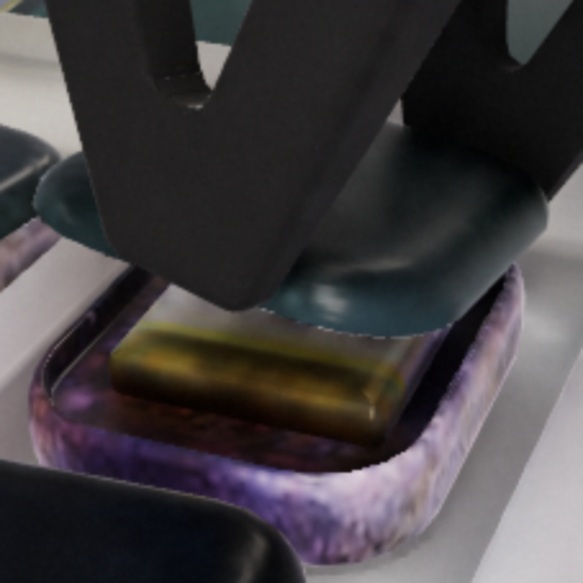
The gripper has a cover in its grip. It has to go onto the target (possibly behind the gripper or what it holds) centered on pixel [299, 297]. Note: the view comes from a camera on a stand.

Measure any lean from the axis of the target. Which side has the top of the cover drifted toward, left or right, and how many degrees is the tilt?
Right, 10.8°

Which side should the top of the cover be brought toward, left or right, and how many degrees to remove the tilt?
Left, 10.8°

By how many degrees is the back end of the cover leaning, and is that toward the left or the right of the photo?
10.8°, toward the right.

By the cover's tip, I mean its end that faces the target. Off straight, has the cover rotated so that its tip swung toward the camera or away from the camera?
Toward the camera

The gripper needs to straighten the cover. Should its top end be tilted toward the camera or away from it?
toward

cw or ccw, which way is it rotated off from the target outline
cw

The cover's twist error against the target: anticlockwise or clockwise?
The twist error is clockwise.

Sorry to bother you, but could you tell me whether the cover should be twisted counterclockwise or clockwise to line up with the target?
Counterclockwise

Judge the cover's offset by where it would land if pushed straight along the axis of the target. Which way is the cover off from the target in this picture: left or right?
right

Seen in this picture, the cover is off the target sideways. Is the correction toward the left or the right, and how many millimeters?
Toward the left, 1 mm

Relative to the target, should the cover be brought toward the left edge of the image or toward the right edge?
It should be brought toward the left edge.

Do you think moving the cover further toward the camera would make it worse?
No

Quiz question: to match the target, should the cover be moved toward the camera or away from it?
Toward it
